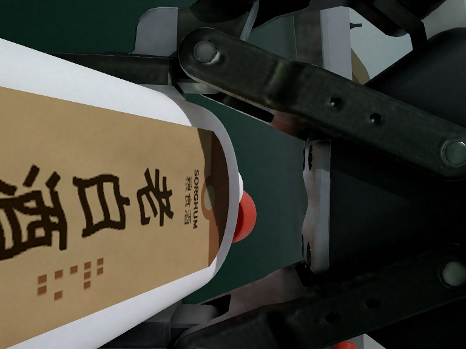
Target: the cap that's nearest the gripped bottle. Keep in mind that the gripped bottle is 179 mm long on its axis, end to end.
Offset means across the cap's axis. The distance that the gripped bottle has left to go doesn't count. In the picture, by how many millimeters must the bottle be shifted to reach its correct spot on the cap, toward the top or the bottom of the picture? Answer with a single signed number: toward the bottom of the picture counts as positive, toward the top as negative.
+13 mm
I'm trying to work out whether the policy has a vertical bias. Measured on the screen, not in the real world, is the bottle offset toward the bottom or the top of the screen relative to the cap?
Top
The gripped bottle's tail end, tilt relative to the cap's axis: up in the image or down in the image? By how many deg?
2° down
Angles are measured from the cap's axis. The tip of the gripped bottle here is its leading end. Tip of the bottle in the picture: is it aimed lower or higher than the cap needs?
higher
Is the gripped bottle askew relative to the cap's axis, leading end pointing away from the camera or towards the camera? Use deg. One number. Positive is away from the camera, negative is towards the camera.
2
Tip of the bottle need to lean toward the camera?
Yes
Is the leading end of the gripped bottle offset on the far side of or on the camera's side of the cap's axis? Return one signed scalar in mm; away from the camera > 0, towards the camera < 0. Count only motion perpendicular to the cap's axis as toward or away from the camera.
-7
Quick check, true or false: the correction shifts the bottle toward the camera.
False
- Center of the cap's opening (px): (216, 216)
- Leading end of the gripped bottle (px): (218, 187)
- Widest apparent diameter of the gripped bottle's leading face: 53 px
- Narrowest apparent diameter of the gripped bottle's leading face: 49 px
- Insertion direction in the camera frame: [0.38, 0.02, 0.93]
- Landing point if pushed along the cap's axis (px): (227, 187)
